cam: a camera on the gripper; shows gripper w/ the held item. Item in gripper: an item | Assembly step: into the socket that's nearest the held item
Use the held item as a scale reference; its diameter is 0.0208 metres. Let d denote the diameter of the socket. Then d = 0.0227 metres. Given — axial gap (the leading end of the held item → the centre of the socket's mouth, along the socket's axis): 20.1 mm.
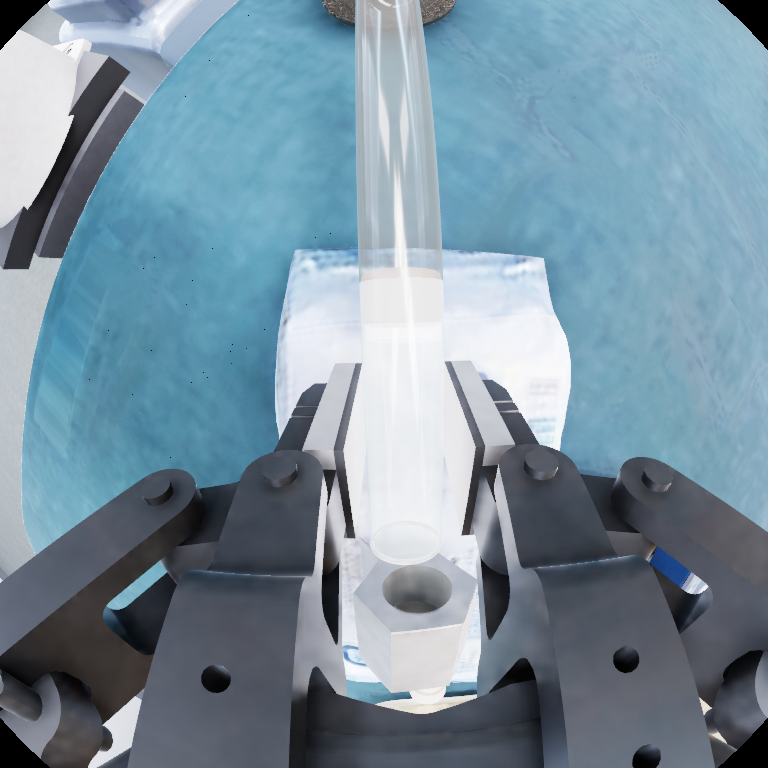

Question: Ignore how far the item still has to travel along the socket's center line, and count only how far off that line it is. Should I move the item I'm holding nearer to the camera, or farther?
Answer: I should move it farther.

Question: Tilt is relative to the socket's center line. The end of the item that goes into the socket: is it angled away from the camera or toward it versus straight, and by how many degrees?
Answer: Toward the camera, 2°

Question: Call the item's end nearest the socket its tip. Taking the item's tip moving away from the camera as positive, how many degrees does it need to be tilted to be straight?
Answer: 2°

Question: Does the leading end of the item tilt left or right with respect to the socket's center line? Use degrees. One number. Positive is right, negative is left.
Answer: 1

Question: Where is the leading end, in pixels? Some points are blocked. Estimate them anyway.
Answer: (405, 543)

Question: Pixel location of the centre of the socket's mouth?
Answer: (417, 587)

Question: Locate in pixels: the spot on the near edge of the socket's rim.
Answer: (416, 613)

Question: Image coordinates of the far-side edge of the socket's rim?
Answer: (417, 565)

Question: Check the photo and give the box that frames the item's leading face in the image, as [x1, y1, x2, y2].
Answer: [370, 523, 441, 565]

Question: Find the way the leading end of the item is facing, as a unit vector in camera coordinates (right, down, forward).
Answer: [0.03, 0.98, 0.19]

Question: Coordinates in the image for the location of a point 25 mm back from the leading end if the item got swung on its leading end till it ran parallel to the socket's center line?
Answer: (407, 467)

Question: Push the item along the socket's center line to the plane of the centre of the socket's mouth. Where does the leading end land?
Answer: (404, 589)
